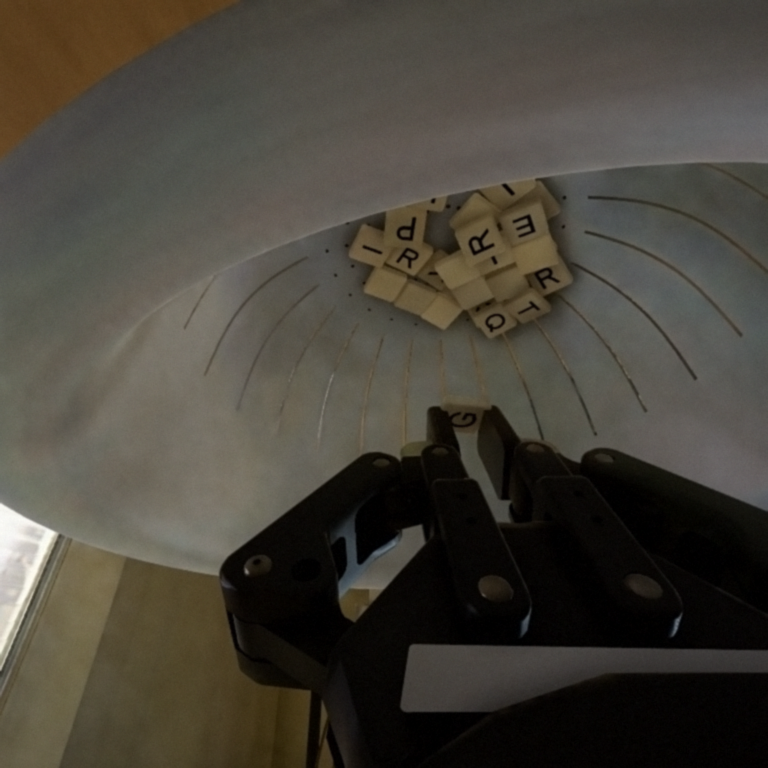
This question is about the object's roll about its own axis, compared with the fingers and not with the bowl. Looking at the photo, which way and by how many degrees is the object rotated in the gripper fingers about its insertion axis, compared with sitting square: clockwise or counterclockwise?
clockwise, 12°

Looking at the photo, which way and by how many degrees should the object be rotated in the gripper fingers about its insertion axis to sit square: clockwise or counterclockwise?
counterclockwise, 12°

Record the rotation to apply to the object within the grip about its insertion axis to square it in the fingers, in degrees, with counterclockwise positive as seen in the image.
+12°

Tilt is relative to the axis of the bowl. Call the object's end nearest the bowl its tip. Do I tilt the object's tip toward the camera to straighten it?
Yes.

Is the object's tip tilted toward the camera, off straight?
No.

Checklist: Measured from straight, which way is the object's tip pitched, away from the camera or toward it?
The tip is pitched 6° away from the camera.

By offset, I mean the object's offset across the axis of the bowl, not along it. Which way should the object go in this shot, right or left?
It should go right.

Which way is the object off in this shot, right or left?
It's off to the left.

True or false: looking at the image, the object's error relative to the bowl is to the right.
False

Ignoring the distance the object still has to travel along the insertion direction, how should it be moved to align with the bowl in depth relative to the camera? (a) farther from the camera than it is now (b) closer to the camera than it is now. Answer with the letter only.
b

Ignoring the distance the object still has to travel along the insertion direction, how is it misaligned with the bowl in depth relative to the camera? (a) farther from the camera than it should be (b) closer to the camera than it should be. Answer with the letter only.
a

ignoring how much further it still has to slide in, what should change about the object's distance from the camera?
make it closer
